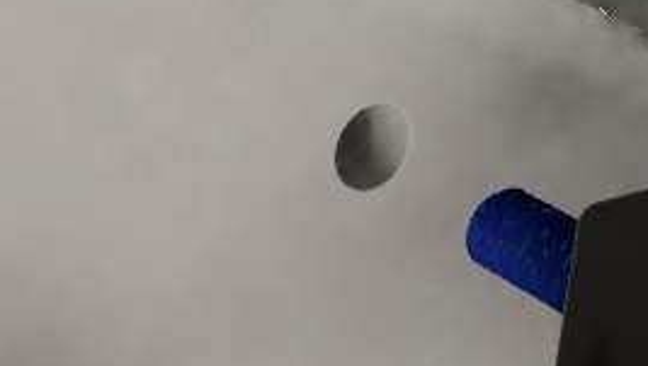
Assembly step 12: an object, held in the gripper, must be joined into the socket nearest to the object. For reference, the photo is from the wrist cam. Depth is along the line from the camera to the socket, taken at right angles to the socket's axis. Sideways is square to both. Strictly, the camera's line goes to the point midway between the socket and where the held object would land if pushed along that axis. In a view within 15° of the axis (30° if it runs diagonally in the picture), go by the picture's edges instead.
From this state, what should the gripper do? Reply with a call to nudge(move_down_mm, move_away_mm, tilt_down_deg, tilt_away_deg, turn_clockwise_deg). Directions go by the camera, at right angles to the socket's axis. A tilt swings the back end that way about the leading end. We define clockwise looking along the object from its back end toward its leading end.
nudge(-0.7, -1.8, 0, 0, 0)
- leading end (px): (497, 225)
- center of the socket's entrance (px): (374, 147)
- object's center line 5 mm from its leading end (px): (533, 245)
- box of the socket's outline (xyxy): [336, 104, 410, 189]
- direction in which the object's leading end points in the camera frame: [-0.72, -0.37, 0.58]
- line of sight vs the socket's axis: 44°
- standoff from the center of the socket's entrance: 17 mm
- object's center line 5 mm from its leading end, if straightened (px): (534, 246)
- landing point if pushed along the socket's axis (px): (382, 160)
